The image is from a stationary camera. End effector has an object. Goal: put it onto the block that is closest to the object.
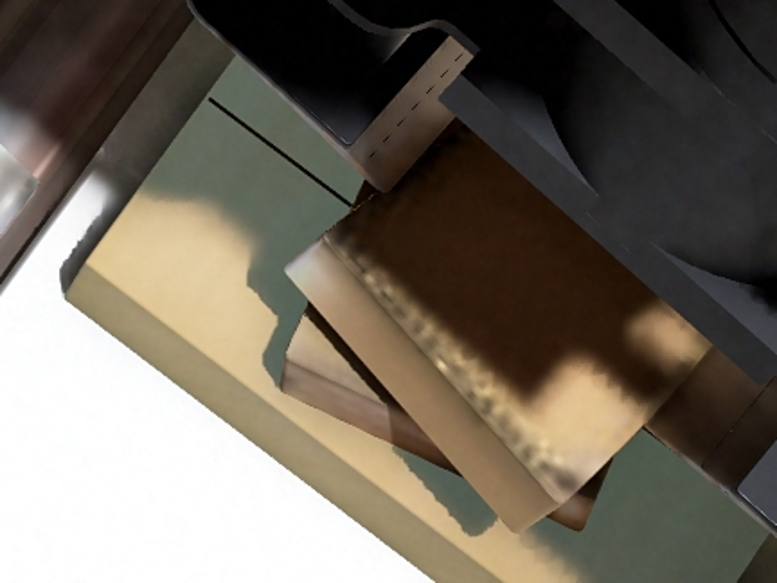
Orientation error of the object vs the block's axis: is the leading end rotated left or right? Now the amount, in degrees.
1.5° left
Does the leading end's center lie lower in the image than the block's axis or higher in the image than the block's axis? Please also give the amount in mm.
3.9 mm lower
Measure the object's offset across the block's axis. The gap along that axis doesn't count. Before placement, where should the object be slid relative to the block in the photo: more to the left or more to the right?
It should be slid more to the left.
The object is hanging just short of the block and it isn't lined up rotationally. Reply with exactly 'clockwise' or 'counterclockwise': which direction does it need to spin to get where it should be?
counterclockwise
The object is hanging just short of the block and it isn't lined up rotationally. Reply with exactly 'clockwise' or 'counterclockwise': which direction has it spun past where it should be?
clockwise
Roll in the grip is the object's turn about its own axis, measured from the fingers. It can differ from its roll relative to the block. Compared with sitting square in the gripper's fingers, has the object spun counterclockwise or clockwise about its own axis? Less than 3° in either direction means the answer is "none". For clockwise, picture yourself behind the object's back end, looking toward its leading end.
Clockwise
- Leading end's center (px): [520, 297]
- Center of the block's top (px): [508, 274]
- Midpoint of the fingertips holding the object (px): [516, 274]
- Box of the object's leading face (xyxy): [280, 69, 757, 544]
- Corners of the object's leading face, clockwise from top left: [280, 271], [535, 69], [757, 334], [505, 544]
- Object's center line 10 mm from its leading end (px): [538, 279]
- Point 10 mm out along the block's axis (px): [524, 259]
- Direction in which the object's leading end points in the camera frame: [-0.17, 0.27, 0.95]
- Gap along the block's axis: 3.9 mm
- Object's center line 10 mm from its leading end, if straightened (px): [536, 281]
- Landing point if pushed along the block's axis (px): [514, 303]
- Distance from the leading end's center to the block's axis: 4.0 mm
